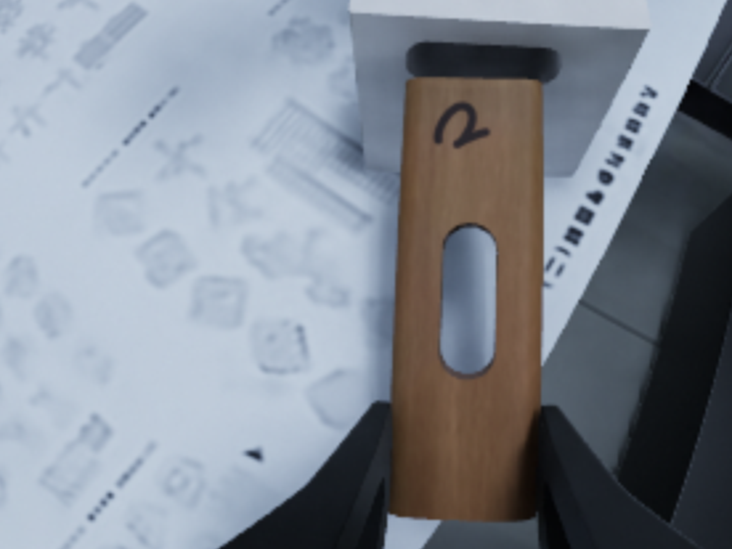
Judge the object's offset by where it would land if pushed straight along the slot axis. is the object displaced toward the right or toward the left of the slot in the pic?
toward the left
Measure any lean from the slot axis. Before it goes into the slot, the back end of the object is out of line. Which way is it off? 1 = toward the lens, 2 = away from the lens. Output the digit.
2
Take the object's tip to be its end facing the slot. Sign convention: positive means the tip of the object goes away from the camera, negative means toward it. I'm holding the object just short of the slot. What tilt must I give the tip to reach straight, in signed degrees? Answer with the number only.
15
